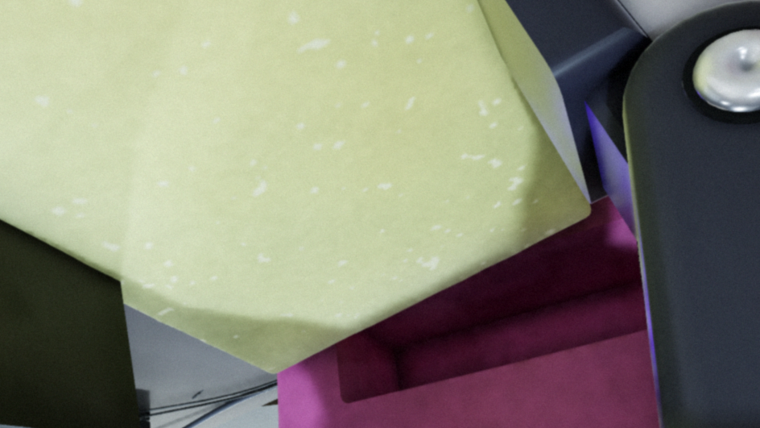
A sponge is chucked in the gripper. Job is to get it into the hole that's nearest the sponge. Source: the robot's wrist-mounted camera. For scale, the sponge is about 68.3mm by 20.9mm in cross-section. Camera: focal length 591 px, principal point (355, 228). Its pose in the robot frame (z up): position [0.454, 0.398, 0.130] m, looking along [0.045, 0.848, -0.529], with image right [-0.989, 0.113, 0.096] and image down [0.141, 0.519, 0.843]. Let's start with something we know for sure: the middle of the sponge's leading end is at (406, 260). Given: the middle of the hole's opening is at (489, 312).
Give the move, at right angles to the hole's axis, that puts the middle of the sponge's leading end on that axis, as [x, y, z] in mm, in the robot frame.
[-10.4, -4.1, 10.5]
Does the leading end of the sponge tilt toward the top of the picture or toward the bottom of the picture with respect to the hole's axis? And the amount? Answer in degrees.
1 degree down
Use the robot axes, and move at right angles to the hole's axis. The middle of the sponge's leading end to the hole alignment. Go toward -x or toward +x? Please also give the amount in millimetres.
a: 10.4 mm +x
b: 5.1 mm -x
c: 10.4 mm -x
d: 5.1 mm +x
c
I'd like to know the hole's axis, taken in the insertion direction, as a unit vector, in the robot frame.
[-0.37, 0.93, 0.00]
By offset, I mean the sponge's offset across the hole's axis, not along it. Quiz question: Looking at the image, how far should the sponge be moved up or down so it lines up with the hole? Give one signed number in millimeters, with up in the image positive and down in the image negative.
-9.2 mm
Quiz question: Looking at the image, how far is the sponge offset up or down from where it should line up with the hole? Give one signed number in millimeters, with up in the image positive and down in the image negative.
+9.2 mm
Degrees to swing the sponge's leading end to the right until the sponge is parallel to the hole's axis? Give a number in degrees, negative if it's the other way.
1
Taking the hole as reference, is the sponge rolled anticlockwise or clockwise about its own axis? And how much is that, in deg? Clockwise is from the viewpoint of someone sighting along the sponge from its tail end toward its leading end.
11 degrees anticlockwise
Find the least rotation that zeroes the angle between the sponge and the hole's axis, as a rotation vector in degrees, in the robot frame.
[-1, 0, 1]
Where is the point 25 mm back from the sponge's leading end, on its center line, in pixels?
(347, 197)
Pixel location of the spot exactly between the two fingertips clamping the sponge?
(214, 29)
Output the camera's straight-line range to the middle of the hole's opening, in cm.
11.9 cm
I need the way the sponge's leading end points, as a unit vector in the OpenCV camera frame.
[0.46, 0.45, 0.77]
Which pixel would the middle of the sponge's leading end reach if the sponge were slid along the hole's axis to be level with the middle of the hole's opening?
(428, 281)
